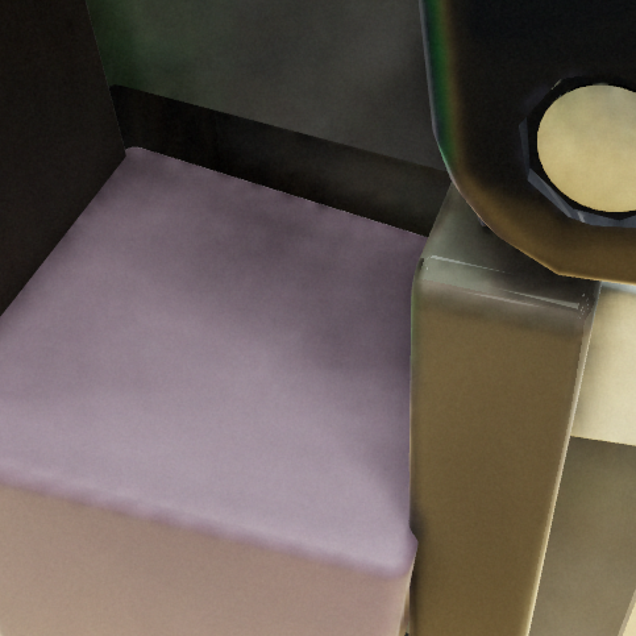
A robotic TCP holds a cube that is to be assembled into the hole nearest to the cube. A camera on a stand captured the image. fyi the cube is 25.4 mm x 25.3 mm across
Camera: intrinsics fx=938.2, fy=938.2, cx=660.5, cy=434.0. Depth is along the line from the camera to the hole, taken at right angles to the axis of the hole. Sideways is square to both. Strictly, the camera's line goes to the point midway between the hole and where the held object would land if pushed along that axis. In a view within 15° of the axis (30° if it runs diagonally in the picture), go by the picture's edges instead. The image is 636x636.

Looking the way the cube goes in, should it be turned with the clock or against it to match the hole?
Against it

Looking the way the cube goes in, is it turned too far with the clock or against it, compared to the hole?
With it

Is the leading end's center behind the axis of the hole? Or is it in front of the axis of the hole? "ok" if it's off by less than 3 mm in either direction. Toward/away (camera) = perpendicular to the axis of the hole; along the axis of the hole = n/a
ok

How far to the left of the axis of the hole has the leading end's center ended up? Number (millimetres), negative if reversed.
0.5

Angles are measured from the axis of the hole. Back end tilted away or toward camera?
away

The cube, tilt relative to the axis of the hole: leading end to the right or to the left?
Left

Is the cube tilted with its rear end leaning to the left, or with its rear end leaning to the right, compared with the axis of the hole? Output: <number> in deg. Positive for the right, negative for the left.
3

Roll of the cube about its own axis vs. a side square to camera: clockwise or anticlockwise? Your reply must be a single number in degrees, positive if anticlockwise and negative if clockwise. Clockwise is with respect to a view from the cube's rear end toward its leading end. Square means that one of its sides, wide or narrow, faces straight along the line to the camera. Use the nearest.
14

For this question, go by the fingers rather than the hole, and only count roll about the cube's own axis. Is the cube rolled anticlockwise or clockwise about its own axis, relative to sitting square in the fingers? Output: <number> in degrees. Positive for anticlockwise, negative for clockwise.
-6
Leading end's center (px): [320, 324]
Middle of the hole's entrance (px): [333, 314]
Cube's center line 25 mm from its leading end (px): [179, 613]
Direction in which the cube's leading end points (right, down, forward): [0.11, -0.77, 0.63]
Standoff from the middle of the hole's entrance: 1.8 mm
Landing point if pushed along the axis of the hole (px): [328, 309]
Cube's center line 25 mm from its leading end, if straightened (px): [166, 586]
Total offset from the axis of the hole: 0.5 mm
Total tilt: 7°
